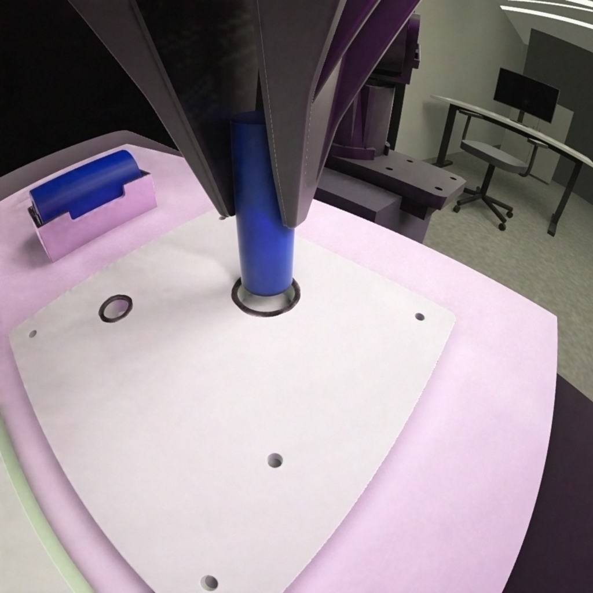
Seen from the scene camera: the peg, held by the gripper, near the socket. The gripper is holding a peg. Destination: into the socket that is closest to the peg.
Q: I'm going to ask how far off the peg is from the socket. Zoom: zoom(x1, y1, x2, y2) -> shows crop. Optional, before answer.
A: zoom(120, 120, 410, 410)
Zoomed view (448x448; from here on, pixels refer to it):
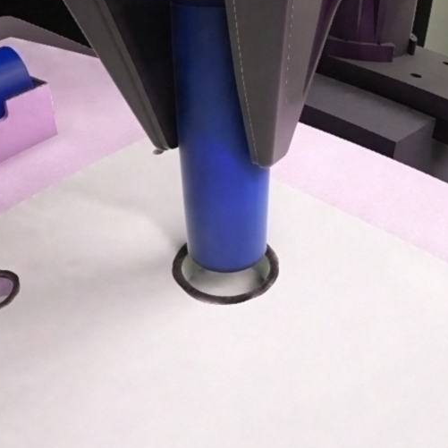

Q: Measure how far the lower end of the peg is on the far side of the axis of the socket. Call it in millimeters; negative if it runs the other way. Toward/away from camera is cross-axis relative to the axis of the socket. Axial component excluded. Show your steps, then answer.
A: Bottom at (227, 247), socket at (225, 264)
Gap along the axis ≈ 2.7 mm
Pushed straight in, it lands at (227, 257)
Its miss has a component of 6.9 px away from the camera
Scale that way ≈ 3.26 px/mm
Offset = 6.9 / 3.26 = 2.1 mm
Answer: 2.1

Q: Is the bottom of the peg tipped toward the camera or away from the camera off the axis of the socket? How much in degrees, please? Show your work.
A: If it were straight, the peg would be seen about 50° from end-on
It's seen about 49° from end-on
Its top leans 50 - 49 = 1° toward the camera, so its bottom points away from the camera
Answer: Away, 1°

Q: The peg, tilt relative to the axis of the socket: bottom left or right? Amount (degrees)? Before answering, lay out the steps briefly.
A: Bottom at (227, 247)
30 mm back along its center line: (224, 111)
If it were straight, that would be at (226, 109)
The difference has a component of 2.0 px left
At about 6.04 px/mm, that's 2.0 / 6.04 = 0.3 mm
Its top leans asin(0.3 / 30) = 1° that way, so its bottom points right
Answer: Right, 1°

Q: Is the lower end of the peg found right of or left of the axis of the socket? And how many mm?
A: Right, 0.3 mm
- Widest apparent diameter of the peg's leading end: 78 px
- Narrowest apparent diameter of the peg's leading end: 52 px
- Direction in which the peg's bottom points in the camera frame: [-0.04, 0.72, 0.70]
